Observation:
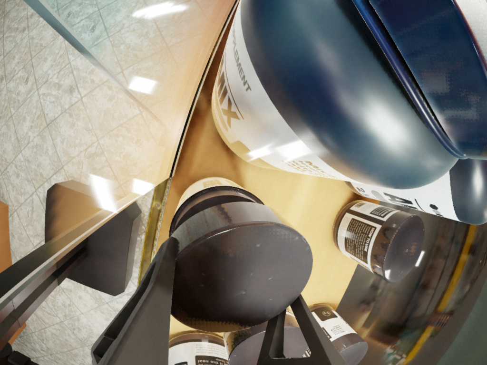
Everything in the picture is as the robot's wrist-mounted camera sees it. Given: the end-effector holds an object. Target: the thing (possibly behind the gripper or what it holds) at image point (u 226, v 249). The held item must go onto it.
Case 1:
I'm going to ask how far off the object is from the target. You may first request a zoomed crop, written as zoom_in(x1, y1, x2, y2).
zoom_in(130, 125, 370, 365)
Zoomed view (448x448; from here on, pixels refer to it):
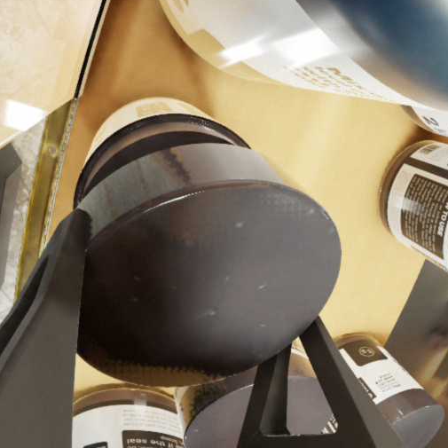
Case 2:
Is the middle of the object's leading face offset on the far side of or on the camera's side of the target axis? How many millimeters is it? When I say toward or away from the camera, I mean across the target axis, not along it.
Far side, 1.2 mm
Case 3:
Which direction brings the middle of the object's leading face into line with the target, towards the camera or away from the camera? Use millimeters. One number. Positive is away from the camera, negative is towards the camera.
-1.2
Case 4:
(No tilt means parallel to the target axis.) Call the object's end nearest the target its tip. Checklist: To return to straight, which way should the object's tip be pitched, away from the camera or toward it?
The tip should be pitched 14.1° away from the camera.
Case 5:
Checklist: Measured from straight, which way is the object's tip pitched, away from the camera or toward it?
The tip is pitched 14.1° toward the camera.
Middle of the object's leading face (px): [192, 261]
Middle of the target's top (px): [181, 232]
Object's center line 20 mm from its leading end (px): [208, 300]
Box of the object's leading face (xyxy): [58, 142, 309, 341]
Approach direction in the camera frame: [-0.21, -0.11, 0.97]
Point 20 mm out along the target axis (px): [189, 254]
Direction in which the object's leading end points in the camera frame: [-0.29, -0.33, 0.90]
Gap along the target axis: 23.2 mm
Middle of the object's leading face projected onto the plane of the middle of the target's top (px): [182, 234]
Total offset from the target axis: 1.2 mm
